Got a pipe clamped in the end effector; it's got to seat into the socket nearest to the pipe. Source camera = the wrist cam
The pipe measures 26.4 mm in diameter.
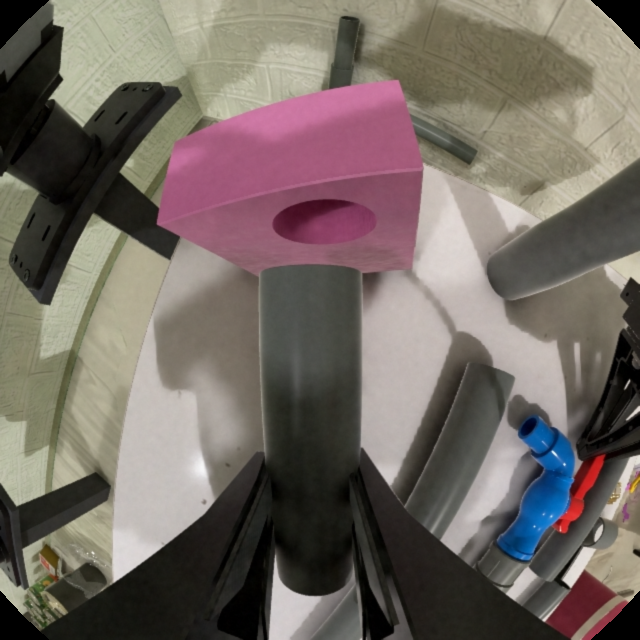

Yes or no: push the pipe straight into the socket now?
No. Swing the pipe's back end 7° nearer to the camera, pivoting on its leading end. Move the pipe 4.3 mm to the right and 4.9 mm further from the camera. Then slide it straight in.
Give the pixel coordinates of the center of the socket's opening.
(324, 225)
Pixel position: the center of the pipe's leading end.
(310, 273)
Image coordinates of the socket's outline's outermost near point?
(325, 199)
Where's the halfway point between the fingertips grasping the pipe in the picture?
(313, 469)
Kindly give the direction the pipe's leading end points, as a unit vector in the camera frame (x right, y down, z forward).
[-0.01, -1.00, -0.01]
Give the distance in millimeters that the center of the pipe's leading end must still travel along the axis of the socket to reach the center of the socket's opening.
15.8 mm
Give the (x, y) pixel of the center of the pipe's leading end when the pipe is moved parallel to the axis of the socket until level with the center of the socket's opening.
(309, 218)
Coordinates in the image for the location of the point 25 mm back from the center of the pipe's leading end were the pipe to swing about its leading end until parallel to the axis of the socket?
(313, 371)
